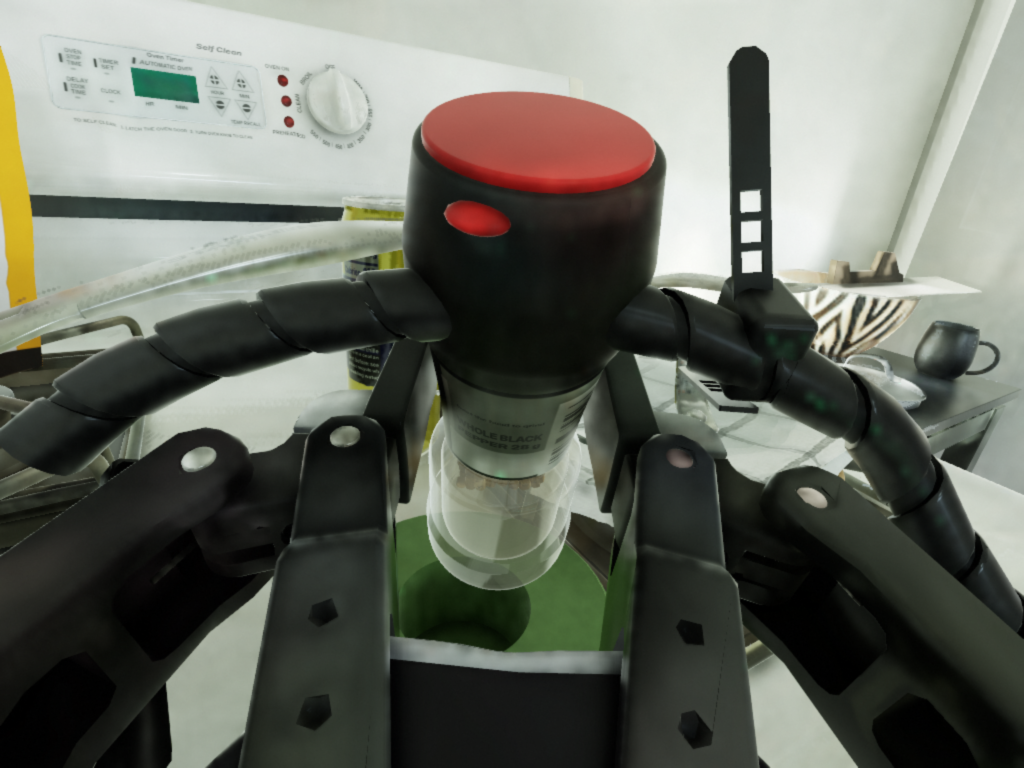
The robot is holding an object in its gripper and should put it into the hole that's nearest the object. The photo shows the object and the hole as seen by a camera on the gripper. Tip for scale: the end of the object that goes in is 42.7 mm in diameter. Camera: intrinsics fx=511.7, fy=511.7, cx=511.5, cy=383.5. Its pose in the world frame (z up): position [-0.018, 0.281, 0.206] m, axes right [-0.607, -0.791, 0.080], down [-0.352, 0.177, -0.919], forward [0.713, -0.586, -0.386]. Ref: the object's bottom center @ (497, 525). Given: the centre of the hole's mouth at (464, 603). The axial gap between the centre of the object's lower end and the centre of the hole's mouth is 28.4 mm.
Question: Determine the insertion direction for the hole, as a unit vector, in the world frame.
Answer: [0.00, 0.00, -1.00]
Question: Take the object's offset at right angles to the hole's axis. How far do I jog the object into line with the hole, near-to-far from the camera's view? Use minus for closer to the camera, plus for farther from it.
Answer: -4.4 mm
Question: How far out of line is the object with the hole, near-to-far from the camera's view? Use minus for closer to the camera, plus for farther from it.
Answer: +4.4 mm
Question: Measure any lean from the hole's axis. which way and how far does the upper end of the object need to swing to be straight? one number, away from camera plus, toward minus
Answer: +24°
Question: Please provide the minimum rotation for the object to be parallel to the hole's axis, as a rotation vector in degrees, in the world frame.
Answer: [15, 19, 0]
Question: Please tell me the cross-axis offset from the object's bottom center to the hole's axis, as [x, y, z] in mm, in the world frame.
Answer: [1.8, 9.6, 0.0]
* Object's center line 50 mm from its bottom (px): (508, 426)
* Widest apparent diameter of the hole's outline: 135 px
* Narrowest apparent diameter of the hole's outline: 105 px
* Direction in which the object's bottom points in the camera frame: [-0.07, 0.68, 0.73]
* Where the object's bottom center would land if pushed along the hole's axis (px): (491, 594)
